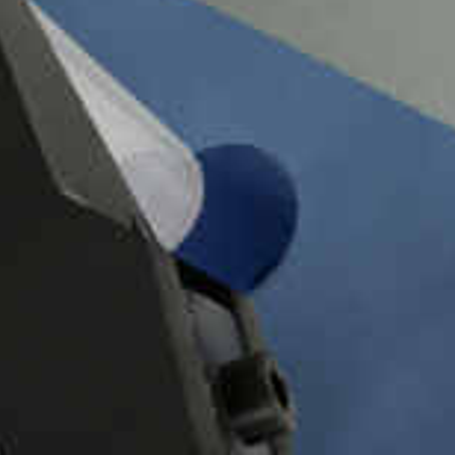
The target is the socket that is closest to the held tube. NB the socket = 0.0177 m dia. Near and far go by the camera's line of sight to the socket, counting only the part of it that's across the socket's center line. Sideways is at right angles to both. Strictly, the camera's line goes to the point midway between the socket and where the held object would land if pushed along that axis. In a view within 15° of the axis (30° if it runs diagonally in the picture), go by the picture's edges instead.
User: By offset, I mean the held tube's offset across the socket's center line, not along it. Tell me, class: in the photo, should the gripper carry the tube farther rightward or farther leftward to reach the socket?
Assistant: It should carry it farther rightward.
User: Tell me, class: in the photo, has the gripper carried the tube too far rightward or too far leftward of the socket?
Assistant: It has carried it too far leftward.
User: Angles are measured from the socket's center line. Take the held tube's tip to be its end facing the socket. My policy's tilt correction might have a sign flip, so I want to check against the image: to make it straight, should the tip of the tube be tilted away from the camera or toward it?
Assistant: The tip should be tilted toward the camera.
